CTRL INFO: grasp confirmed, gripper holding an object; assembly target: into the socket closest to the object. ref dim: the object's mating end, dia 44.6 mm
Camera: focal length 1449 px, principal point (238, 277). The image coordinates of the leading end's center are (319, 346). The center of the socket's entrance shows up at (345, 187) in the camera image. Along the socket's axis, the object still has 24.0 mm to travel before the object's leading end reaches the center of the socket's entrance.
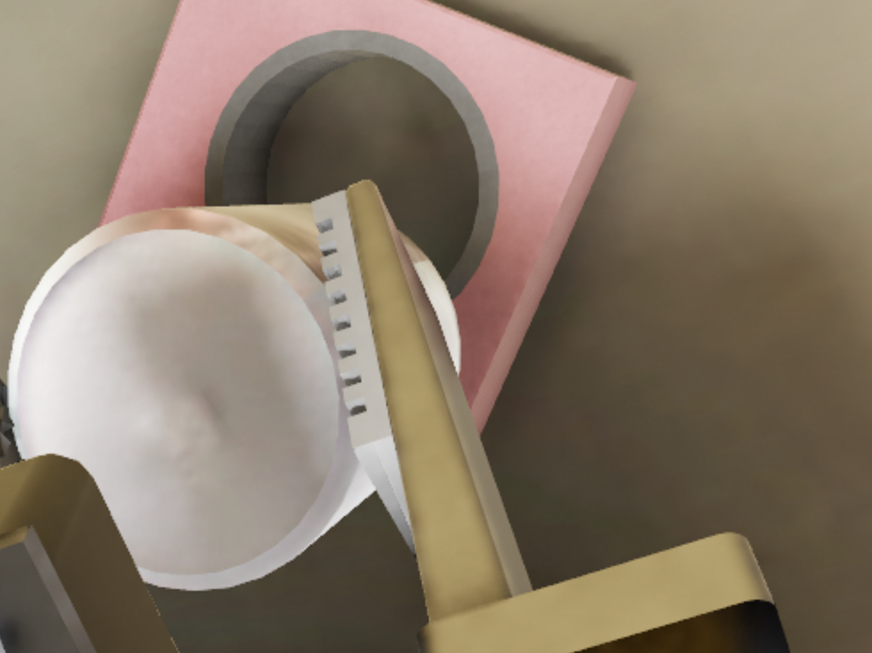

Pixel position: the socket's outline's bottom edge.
(370, 322)
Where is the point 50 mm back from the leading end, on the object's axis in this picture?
(203, 391)
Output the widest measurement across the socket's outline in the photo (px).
273 px
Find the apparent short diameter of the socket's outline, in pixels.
256 px
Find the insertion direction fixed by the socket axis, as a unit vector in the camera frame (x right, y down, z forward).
[0.41, -0.08, 0.91]
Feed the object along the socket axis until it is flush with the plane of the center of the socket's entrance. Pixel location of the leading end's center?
(370, 329)
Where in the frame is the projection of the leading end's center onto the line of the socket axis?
(291, 190)
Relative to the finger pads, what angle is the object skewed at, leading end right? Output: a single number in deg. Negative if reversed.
7
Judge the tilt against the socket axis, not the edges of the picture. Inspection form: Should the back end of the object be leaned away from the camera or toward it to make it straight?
The back end should be leaned 5° away from the camera.
